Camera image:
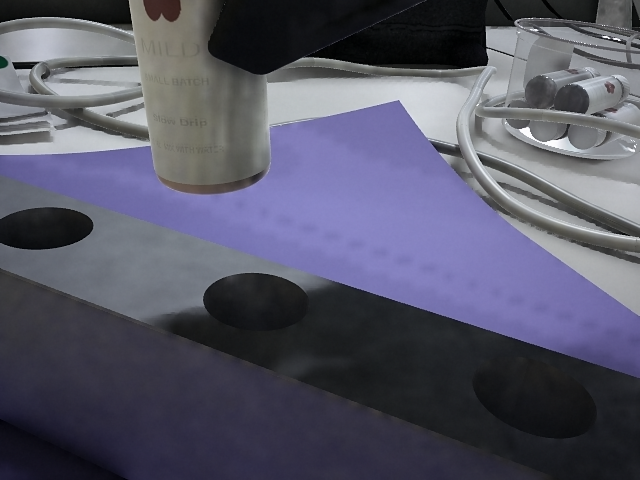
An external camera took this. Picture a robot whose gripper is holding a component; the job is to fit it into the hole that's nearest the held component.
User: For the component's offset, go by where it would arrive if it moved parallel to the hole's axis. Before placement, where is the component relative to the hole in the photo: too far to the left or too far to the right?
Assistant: It's too far to the left.
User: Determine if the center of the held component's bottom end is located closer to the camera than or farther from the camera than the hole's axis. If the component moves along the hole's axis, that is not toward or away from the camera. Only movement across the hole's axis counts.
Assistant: closer
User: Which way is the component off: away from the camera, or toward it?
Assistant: toward
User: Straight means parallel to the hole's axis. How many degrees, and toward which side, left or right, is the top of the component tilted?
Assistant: 7 degrees, left
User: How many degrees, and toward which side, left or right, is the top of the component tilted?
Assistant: 7 degrees, left
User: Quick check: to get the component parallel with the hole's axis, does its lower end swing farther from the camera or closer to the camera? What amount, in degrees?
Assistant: closer, 1 deg
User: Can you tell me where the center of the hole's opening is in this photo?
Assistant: (256, 299)
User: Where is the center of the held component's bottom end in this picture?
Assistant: (214, 174)
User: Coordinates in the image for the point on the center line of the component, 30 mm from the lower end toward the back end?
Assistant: (198, 25)
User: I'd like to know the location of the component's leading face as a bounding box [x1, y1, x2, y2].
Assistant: [157, 153, 270, 198]
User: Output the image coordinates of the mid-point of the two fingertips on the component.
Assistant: (205, 42)
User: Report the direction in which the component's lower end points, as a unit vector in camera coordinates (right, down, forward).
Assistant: [0.02, 0.88, 0.48]
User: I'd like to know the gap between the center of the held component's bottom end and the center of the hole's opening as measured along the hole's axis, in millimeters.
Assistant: 32 mm
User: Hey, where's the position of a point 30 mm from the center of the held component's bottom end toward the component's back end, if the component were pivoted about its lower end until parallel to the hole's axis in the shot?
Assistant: (220, 25)
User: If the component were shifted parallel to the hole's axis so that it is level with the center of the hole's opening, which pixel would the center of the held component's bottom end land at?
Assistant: (209, 305)
